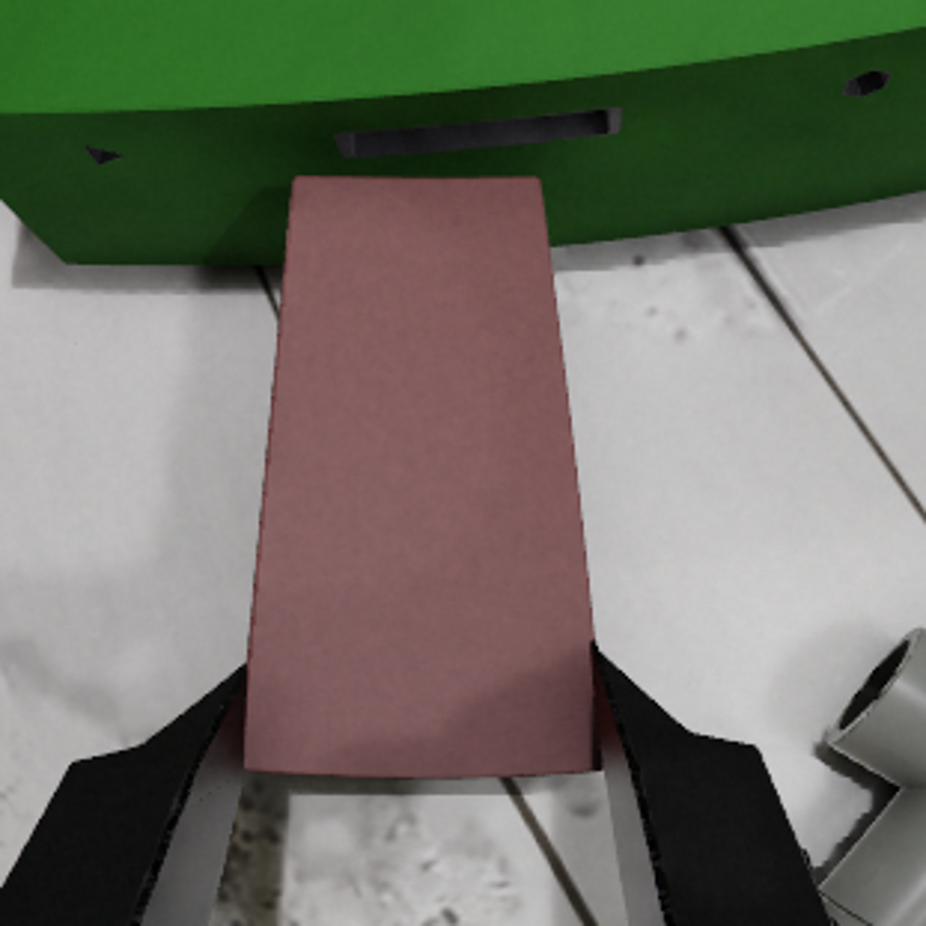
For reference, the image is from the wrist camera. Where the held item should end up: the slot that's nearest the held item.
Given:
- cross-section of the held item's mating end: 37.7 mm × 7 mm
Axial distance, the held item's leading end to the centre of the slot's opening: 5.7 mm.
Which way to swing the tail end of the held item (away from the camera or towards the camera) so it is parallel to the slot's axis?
Away

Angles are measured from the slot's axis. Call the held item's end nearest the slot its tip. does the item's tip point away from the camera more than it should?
yes

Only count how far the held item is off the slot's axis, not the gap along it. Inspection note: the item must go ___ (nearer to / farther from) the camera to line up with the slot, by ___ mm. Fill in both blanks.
Nearer to, 4.9 mm

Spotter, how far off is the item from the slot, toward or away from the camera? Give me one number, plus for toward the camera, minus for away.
-4.9 mm

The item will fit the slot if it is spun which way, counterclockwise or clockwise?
counterclockwise

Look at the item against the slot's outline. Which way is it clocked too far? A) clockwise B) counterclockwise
A

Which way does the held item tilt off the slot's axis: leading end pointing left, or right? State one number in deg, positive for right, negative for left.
-1

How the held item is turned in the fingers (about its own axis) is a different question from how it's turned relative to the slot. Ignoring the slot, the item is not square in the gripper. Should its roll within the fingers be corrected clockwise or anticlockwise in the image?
Anticlockwise

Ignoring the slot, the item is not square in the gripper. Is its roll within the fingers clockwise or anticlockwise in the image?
Clockwise

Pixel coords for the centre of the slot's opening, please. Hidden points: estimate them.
(478, 135)

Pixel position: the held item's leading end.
(416, 187)

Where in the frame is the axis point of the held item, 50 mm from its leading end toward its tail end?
(420, 517)

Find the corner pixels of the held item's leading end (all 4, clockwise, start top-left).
(292, 171), (541, 175), (533, 198), (293, 195)

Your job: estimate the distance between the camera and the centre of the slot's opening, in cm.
16.0 cm

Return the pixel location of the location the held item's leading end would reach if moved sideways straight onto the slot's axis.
(480, 170)

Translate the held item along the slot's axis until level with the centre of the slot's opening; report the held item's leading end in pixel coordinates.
(415, 153)

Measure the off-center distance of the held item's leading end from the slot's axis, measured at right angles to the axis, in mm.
10.6 mm
